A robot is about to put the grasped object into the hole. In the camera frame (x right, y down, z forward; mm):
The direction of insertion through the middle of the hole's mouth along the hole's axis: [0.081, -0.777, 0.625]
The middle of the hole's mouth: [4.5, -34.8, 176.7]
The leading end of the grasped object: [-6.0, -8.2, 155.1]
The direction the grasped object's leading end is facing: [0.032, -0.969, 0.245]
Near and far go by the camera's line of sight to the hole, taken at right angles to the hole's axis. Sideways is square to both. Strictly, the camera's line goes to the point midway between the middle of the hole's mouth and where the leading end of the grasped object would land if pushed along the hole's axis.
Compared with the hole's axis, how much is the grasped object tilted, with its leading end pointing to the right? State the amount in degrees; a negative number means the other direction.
-5
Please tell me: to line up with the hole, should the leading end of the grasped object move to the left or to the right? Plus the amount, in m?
right, 0.0076 m
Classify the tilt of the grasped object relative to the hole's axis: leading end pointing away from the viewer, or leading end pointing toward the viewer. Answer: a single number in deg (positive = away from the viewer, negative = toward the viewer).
-24
